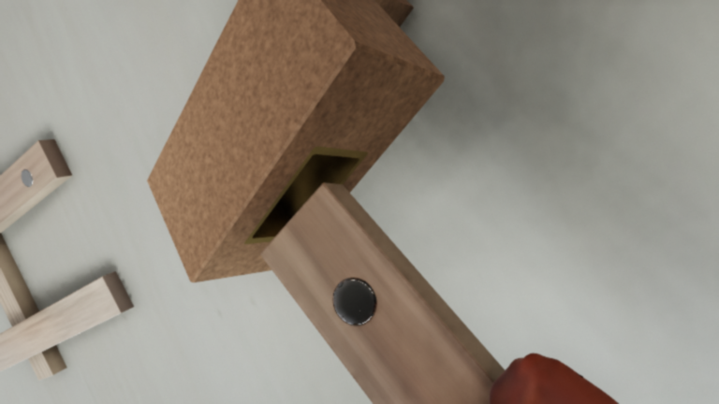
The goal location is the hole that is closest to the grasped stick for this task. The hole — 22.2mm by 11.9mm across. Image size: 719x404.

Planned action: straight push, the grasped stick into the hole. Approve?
Not yet. Swing the grasped stick's back end 8 degrees left and 7 degrees closer to the camera, pivoting on its leading end. Roll it 13 degrees counterclockwise, as seen from its back end. Move the grasped stick 2.5 mm right and 2.1 mm farther from the camera. Then slide it straight in.
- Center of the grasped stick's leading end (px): (300, 218)
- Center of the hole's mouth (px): (305, 198)
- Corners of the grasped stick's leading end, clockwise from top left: (322, 181), (342, 183), (281, 249), (258, 253)
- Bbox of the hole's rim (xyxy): [251, 153, 360, 238]
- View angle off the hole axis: 61 degrees
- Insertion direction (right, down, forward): [-0.51, -0.75, 0.42]
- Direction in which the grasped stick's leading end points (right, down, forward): [-0.63, -0.72, 0.29]
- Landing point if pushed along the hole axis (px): (290, 201)
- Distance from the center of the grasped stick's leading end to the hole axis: 3.2 mm
